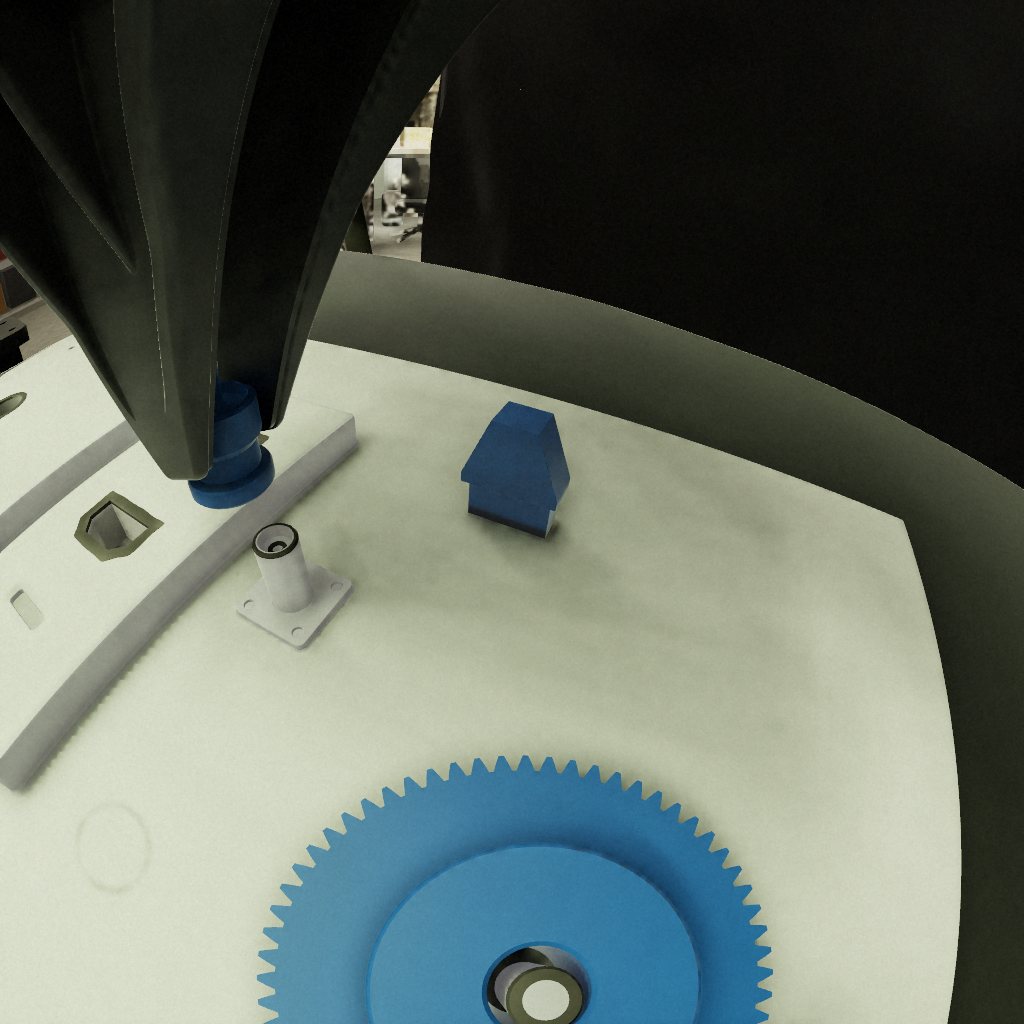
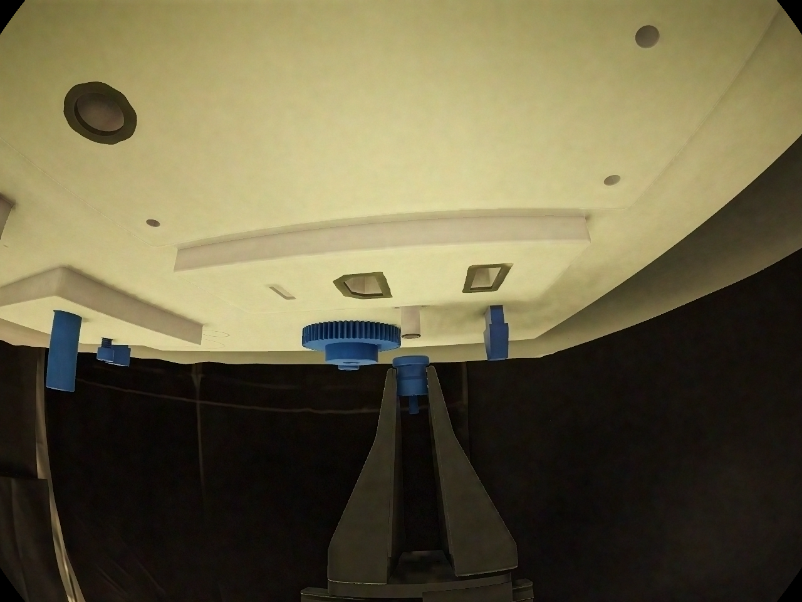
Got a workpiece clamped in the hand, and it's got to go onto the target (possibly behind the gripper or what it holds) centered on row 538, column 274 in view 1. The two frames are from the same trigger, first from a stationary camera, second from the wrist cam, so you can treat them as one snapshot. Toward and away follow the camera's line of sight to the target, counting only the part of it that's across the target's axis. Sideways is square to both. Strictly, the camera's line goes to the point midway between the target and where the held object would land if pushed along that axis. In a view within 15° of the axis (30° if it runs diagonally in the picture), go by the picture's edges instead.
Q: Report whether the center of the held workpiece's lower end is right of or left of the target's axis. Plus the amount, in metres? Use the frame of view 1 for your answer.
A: 0.004 m left
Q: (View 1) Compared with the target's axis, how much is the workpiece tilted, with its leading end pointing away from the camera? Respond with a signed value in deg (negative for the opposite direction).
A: -1
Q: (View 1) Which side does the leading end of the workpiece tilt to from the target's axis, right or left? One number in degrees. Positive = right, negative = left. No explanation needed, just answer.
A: -1
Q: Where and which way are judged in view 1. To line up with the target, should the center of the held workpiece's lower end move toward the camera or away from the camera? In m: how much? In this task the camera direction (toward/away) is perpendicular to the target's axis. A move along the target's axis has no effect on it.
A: 0.005 m toward
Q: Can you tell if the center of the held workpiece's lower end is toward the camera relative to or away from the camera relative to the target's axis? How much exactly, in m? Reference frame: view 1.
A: 0.005 m away
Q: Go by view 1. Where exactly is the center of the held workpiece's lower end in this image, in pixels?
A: (233, 482)
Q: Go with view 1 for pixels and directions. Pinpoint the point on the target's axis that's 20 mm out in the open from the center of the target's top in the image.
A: (247, 438)
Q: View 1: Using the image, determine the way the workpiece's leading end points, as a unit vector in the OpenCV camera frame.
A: [-0.09, 0.77, 0.64]
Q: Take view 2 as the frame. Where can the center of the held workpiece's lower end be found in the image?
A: (410, 357)
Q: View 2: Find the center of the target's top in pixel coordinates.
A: (411, 336)
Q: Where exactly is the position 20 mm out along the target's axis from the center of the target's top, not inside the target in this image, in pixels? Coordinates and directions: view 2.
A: (413, 383)
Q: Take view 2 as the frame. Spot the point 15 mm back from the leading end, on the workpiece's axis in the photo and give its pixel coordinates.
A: (412, 395)
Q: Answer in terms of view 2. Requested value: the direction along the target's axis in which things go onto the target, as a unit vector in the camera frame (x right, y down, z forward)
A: [-0.03, -0.96, 0.28]
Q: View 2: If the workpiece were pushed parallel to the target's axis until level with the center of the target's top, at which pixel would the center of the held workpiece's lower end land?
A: (409, 334)
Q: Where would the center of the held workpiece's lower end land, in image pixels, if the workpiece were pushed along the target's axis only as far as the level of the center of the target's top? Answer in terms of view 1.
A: (247, 526)
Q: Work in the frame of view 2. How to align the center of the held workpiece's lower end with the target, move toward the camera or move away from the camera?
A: Away
